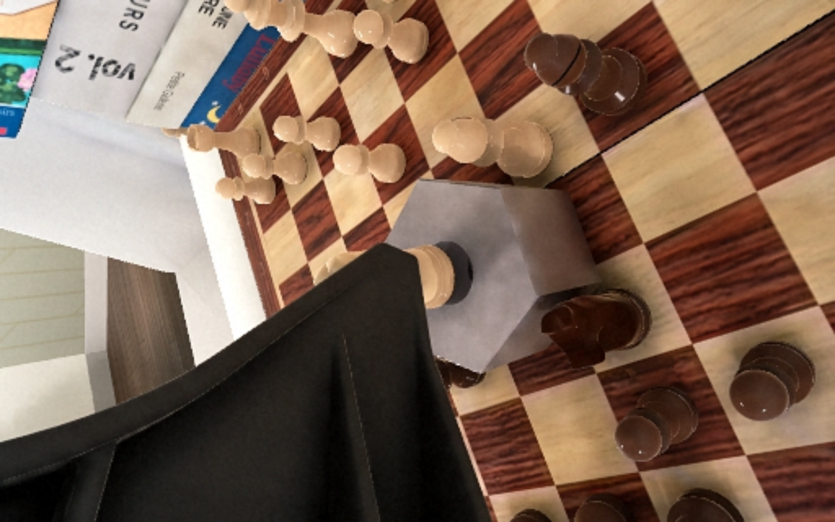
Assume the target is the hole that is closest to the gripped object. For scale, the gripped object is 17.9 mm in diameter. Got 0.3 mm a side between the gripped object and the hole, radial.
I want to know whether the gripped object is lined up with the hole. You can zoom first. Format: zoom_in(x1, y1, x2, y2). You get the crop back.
zoom_in(330, 150, 500, 320)
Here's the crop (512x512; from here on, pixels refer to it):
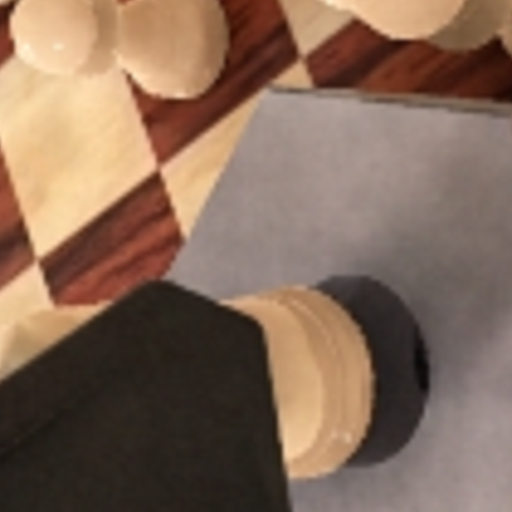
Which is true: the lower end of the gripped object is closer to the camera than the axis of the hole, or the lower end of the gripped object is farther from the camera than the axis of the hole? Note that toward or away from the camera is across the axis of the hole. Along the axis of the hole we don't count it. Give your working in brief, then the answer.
Leading end at (305,381), hole at (352,370)
Gap along the axis ≈ 4.9 mm
Pushed straight in, it lands at (338,376)
Its miss has a component of 14.1 px farther from the camera
Scale that way ≈ 7.87 px/mm
Offset = 14.1 / 7.87 = 1.8 mm
Final answer: Farther
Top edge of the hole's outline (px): (339,274)
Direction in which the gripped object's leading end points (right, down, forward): [0.69, -0.06, 0.72]
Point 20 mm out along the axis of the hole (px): (206,390)
